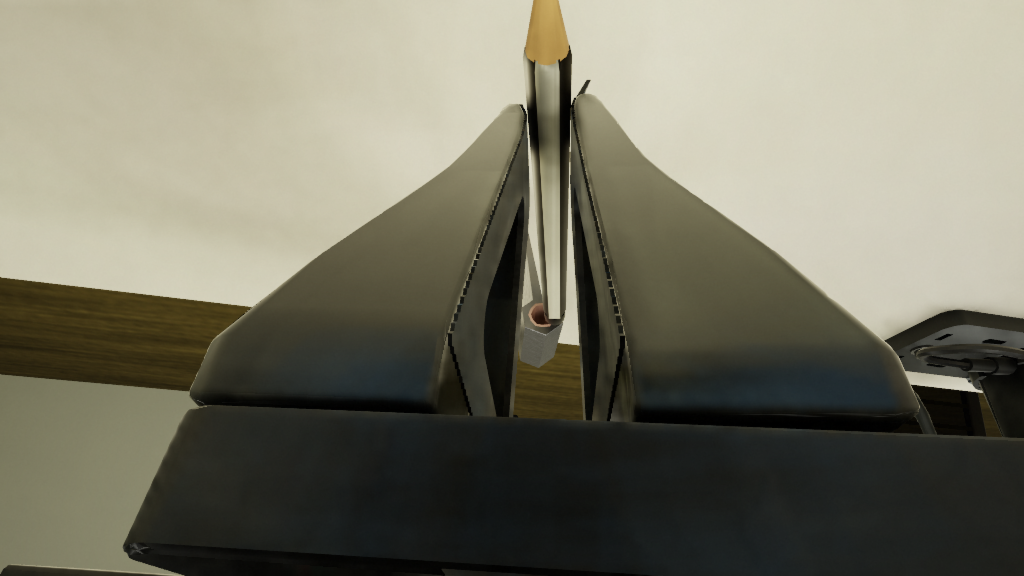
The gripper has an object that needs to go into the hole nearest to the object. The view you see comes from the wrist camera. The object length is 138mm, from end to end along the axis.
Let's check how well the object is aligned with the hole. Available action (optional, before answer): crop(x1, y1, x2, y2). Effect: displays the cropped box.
crop(500, 260, 600, 360)
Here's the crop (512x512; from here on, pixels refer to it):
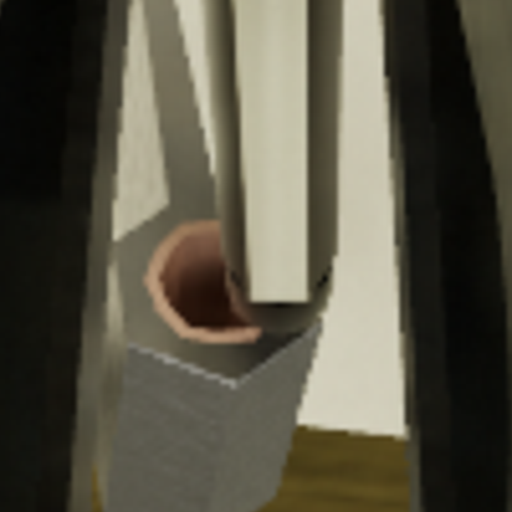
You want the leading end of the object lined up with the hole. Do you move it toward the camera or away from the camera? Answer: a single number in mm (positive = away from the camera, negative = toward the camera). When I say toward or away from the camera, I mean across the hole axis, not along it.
0.7
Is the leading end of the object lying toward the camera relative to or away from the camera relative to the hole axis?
Toward
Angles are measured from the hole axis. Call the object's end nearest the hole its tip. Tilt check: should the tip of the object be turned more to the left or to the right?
left
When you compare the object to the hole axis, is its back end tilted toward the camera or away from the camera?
Toward
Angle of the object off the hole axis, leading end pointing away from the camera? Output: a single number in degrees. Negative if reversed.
7
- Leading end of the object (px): (280, 290)
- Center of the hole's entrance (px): (217, 281)
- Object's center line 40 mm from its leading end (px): (273, 46)
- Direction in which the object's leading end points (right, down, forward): [0.08, 0.40, 0.91]
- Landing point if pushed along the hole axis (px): (277, 303)
